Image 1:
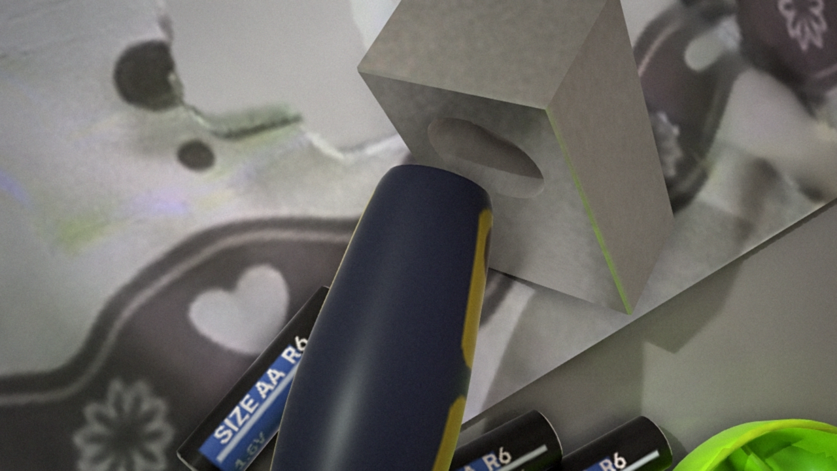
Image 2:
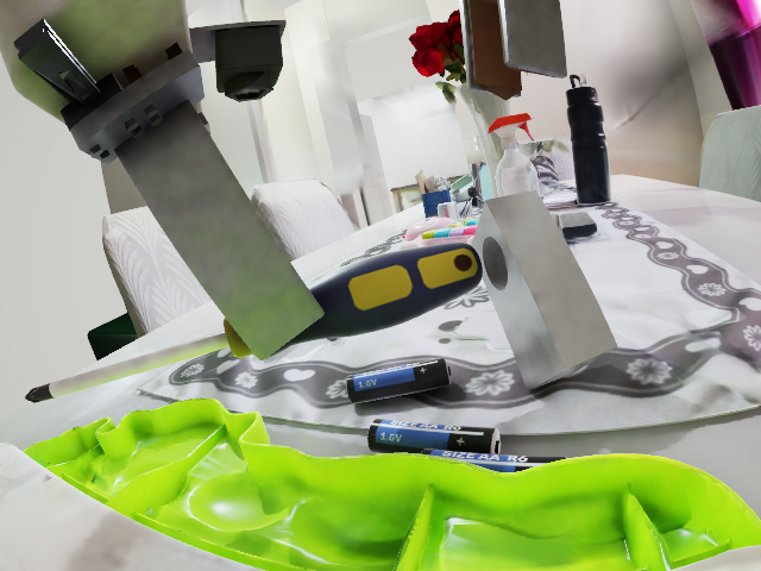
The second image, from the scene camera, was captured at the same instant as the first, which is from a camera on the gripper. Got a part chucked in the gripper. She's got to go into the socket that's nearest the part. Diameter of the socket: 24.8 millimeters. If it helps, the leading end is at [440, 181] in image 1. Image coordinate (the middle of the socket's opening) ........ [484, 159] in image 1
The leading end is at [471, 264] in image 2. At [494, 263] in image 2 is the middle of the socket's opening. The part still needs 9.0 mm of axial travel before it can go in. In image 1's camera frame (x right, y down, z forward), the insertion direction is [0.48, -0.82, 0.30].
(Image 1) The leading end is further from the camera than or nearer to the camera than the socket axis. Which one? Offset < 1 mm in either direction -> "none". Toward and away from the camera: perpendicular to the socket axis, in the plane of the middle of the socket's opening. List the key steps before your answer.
Image 1: leading end at [440, 181], socket at [484, 159]
Image 2: leading end at [471, 264], socket at [494, 263]
Let g be the gap along the axis, d the offset away from image 1's camera, and s the offset to the right in image 1
s ≈ -5.0 mm
In image 1 it looks 7.5 mm out along the axis: 0.91 g + 0.41 d + 0.01 s = 7.5
In image 2 it looks -2.4 mm across the axis (down is positive): 0.99 d + 0.17 s = -2.4
Solving: g = 9.0 mm, d = -1.6 mm
Answer: nearer
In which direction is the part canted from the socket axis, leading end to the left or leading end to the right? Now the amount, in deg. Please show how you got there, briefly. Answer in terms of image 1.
Leading end at [440, 181]
50 mm back along its center line: [363, 450]
If it were straight, that would be at [298, 422]
The difference has a component of 69.8 px to the right
At about 5.98 px/mm, that's 69.8 / 5.98 = 11.7 mm
Its rear end leans asin(11.7 / 50) = 14° that way, so its leading end points to the left
Answer: left, 14°
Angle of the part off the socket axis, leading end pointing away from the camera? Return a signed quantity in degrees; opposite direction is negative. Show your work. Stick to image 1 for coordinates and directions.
If it were straight, the part would be seen about 69° from end-on
It's seen about 69° from end-on
Its rear end leans 69 - 69 = 0°
Answer: 0
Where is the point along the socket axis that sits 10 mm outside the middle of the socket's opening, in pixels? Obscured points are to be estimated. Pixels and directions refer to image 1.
[460, 202]
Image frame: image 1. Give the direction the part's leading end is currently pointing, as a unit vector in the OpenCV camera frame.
[0.27, -0.92, 0.29]
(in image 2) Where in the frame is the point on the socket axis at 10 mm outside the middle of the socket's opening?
[474, 268]
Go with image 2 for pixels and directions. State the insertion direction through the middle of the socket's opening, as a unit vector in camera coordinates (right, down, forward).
[0.96, -0.25, 0.09]
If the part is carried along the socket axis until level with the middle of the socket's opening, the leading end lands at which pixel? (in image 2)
[489, 259]
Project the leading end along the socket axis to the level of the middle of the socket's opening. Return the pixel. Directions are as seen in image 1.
[463, 143]
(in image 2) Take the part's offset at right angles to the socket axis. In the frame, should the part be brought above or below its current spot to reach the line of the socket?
Below
